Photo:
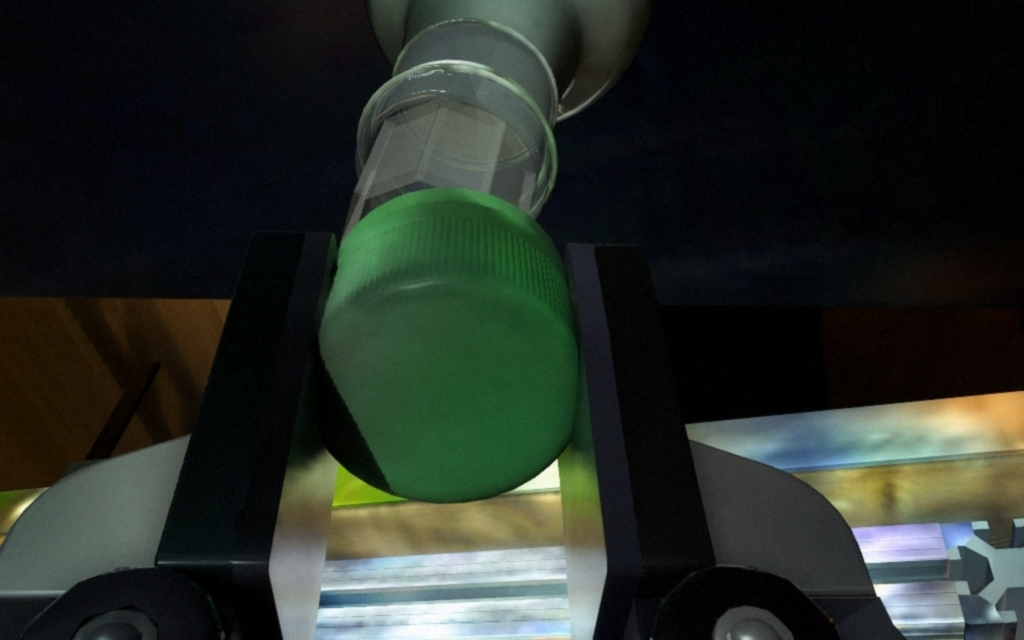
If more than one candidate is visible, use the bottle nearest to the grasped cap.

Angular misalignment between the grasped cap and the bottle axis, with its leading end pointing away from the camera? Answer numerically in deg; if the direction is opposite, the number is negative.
14
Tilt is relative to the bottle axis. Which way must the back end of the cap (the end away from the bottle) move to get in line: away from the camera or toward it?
Away from the camera
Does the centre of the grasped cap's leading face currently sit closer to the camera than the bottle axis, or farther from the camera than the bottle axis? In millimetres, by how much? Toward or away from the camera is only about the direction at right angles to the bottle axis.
Closer, 1.2 mm
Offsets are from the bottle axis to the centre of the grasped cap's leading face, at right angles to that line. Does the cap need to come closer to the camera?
No.
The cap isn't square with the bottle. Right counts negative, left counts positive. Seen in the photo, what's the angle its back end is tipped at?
-6°
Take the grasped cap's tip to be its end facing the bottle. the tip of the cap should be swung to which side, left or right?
right
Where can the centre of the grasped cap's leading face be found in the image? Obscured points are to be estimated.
(449, 296)
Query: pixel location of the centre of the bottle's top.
(429, 247)
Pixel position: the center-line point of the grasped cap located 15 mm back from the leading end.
(447, 379)
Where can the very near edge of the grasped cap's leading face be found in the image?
(477, 189)
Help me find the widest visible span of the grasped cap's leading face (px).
238 px
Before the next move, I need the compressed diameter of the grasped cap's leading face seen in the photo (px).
205 px
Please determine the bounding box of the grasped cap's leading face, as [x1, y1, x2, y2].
[329, 187, 567, 392]
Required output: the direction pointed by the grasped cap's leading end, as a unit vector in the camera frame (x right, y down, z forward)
[-0.05, -0.52, 0.85]
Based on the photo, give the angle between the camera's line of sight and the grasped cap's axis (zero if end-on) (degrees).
30°
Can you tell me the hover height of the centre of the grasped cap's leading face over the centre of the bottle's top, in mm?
8.2 mm
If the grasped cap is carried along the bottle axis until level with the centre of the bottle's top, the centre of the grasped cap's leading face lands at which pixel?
(461, 248)
